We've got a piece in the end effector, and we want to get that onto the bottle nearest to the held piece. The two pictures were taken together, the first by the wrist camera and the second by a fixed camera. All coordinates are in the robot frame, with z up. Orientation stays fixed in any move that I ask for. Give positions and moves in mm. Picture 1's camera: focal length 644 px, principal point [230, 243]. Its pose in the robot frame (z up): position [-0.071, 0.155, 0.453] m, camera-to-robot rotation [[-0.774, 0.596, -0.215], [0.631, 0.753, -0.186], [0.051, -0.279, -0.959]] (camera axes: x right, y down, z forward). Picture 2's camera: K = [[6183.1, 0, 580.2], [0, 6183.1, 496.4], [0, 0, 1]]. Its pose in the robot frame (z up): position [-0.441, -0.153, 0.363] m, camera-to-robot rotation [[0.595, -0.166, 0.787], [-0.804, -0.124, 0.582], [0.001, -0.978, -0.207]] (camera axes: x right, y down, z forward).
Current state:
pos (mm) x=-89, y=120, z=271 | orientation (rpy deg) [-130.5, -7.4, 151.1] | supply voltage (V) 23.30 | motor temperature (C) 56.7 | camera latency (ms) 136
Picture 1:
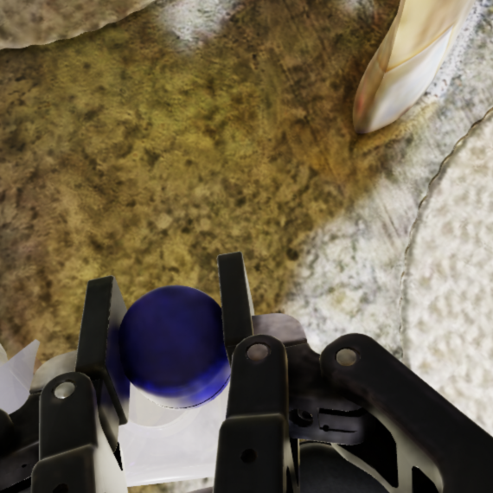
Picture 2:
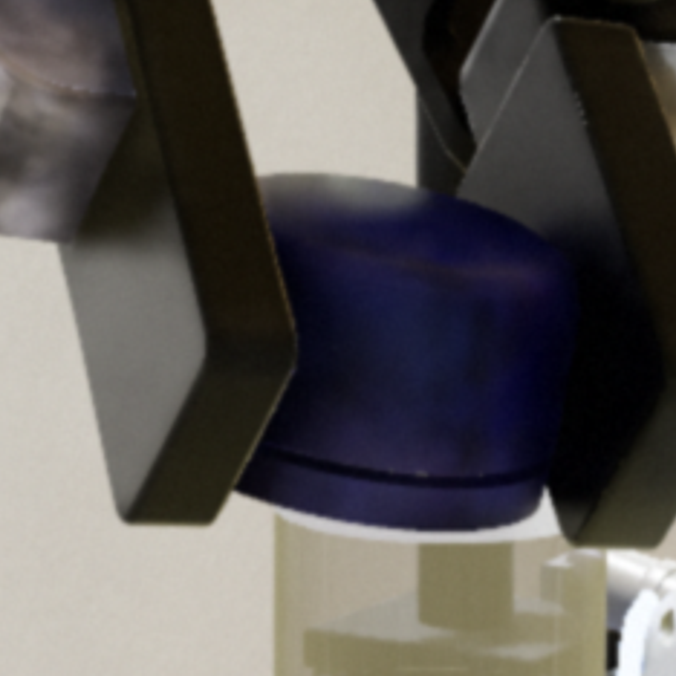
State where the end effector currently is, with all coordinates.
x=-89, y=120, z=271
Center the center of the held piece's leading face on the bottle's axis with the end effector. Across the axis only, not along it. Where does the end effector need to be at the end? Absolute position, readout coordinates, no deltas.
x=-78, y=119, z=271
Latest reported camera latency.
136 ms
